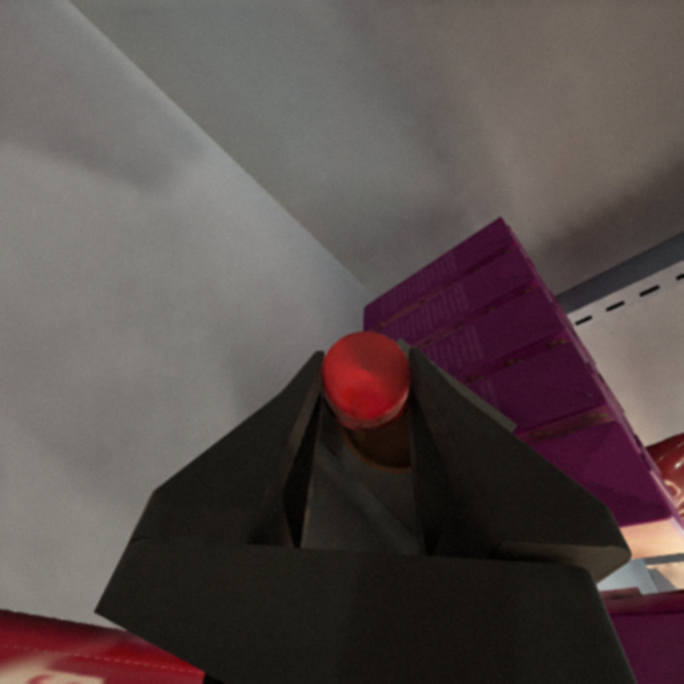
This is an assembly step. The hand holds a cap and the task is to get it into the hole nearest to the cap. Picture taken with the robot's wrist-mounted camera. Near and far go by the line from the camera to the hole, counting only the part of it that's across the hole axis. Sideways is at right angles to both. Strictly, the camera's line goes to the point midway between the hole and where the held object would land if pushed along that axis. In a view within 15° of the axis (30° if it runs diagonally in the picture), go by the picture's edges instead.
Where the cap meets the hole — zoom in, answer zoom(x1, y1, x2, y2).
zoom(270, 240, 520, 490)
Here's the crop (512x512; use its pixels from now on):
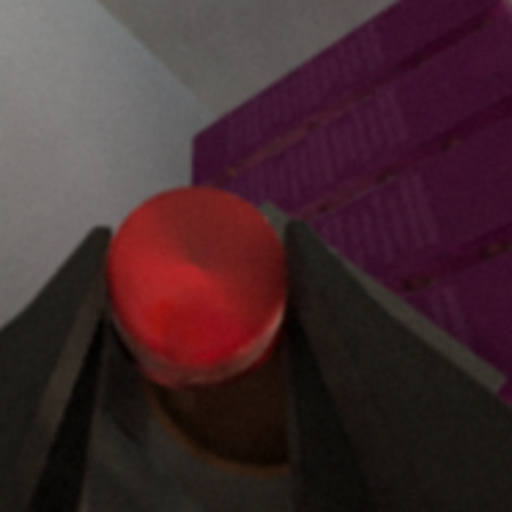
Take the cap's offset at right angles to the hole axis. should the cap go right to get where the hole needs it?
yes
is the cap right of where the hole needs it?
no
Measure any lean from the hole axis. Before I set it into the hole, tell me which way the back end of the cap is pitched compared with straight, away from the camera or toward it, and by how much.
Toward the camera by 27°
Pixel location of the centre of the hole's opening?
(243, 374)
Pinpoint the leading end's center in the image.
(195, 302)
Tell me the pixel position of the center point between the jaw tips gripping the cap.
(196, 248)
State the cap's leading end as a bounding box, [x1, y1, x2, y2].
[107, 220, 284, 392]
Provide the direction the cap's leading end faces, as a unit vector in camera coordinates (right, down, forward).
[0.05, 0.37, 0.93]
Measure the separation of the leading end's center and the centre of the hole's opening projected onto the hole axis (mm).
17.2
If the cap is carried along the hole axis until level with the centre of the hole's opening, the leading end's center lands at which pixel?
(176, 354)
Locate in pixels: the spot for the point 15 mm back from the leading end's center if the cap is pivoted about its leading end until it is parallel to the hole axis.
(216, 248)
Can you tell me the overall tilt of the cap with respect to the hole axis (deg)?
27
